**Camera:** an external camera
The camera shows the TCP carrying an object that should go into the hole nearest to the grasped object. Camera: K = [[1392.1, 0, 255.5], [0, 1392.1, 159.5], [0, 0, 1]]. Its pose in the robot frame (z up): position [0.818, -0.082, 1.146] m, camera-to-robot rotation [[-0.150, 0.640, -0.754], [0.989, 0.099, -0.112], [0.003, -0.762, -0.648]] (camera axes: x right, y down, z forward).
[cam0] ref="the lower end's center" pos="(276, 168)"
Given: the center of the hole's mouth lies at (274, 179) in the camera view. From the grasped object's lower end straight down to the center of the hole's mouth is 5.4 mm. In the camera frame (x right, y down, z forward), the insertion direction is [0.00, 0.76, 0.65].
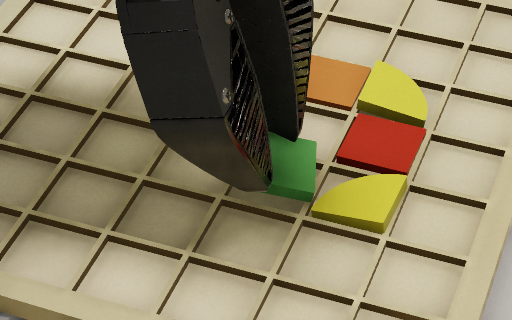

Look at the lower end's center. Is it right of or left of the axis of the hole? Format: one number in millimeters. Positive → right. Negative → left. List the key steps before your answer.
Lower end at (276, 168), hole at (274, 179)
Gap along the axis ≈ 5.4 mm
Pushed straight in, it lands at (275, 180)
Its miss has a component of 1.2 px right
Scale that way ≈ 2.83 px/mm
Offset = 1.2 / 2.83 = 0.4 mm
Answer: 0.4
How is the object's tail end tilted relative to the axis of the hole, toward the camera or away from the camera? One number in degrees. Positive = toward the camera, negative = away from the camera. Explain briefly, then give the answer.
Lower end at (276, 168)
10 mm back along its center line: (282, 148)
If it were straight, that would be at (276, 147)
The difference has a component of 1.0 px toward the camera
At about 1.85 px/mm, that's 1.0 / 1.85 = 0.5 mm
Its tail end leans asin(0.5 / 10) = 3° that way, so its lower end points away from the camera
Answer: 3
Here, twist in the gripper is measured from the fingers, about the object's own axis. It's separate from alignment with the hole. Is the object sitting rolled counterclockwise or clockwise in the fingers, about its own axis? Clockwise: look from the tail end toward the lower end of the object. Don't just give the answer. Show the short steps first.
Across its lower end, its midline runs from (239, 161) to (312, 176)
Square in the fingers, that would run from (241, 153) to (310, 184)
So it's rolled about 18° counterclockwise
Answer: Counterclockwise
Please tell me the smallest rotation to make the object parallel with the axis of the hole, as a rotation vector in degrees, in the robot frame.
[13, -1, 0]
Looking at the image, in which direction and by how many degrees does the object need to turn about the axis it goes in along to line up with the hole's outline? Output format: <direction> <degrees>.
clockwise 17
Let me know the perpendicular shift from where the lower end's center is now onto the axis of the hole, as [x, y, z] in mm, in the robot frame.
[-0.4, -0.5, 0.0]
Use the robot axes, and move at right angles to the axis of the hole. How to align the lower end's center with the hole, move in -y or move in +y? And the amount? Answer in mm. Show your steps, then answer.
Move right ≈ -0.4 mm, along [-0.13, 0.99, 0.00]
Move away from the camera ≈ 0.5 mm, along [-0.99, -0.13, 0.00]
y: -0.4 × 0.99 + 0.5 × -0.13 = -0.5 mm
Answer: -y, 0.5 mm
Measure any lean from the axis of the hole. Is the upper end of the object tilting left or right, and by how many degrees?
Right, 13 degrees
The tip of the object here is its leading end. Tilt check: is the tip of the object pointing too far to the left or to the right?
left
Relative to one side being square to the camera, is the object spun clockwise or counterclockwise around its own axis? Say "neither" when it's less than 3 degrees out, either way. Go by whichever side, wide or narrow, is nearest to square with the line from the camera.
Counterclockwise
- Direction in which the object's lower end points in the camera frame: [-0.23, 0.70, 0.67]
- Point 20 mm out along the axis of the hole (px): (275, 135)
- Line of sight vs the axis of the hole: 49 degrees
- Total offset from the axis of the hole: 0.6 mm
